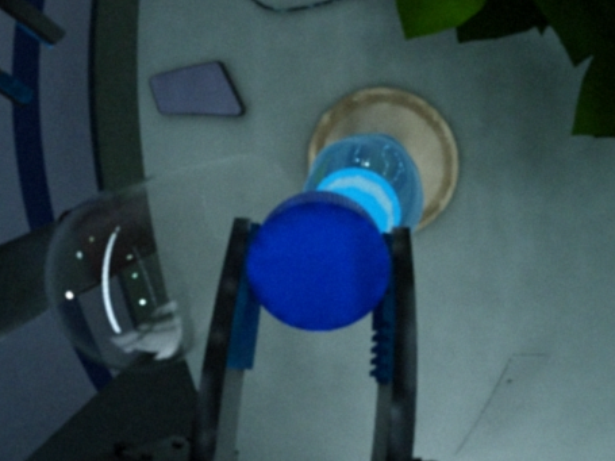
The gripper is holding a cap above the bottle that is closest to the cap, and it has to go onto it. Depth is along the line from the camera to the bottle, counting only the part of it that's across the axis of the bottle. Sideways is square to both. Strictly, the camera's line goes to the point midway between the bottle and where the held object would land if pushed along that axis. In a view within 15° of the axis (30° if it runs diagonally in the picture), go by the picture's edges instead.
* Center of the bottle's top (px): [347, 227]
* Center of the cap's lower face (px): [320, 248]
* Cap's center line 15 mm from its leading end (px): [318, 267]
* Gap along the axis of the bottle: 21 mm
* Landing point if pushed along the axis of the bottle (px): [332, 229]
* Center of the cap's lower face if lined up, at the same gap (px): [337, 246]
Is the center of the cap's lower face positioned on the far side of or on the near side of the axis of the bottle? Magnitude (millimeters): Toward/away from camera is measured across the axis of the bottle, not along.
4 mm to the far side
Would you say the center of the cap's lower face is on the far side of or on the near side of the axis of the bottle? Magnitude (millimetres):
4 mm to the far side
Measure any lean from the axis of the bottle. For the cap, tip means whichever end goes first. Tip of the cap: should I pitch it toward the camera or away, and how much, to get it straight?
Toward, 6.9°
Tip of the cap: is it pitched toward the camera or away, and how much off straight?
Away, 6.9°
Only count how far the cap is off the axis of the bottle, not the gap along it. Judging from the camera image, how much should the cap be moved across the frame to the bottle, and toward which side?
5 mm toward the right
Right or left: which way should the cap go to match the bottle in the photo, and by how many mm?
Right, 5 mm
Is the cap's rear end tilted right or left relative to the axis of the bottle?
Right
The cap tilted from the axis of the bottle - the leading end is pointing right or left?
Left
